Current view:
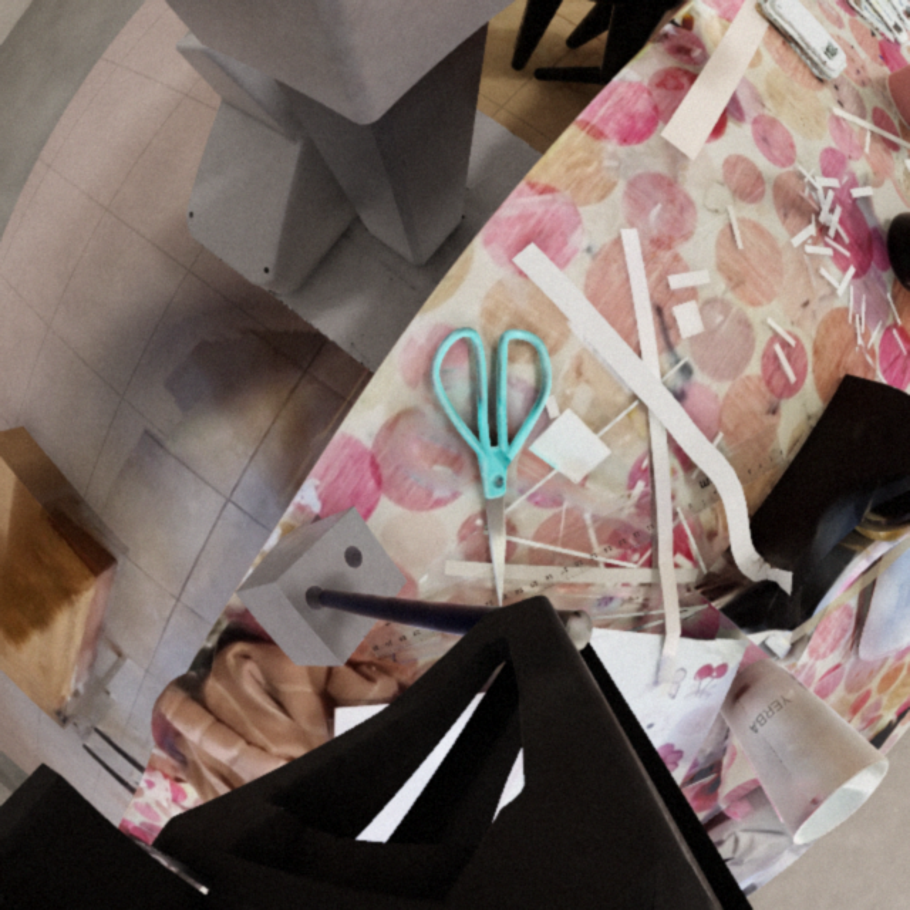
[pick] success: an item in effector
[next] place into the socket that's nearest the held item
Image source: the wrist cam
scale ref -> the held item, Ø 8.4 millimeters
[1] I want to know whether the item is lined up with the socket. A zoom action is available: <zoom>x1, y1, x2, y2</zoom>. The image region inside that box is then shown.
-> <zoom>240, 550, 390, 700</zoom>
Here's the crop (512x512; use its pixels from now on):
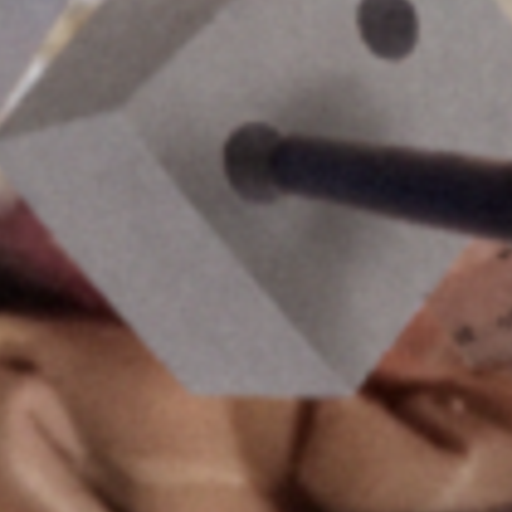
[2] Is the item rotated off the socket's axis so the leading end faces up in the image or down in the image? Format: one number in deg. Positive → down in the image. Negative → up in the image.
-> -8
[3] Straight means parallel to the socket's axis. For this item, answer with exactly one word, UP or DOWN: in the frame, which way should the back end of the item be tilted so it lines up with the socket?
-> UP
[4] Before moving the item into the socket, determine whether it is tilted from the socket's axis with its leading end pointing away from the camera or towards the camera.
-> Away
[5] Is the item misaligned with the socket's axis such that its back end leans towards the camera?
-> Yes
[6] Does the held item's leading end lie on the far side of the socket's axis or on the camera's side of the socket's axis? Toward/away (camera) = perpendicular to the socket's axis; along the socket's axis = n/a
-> Far side
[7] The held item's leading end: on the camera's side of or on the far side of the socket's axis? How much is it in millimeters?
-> Far side, 2.8 mm
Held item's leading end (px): (297, 164)
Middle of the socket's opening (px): (259, 163)
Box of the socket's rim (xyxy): [223, 121, 294, 205]
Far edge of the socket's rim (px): (293, 156)
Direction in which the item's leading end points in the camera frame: [-0.59, 0.21, 0.78]
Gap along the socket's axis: 4.5 mm
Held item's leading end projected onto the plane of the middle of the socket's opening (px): (278, 167)
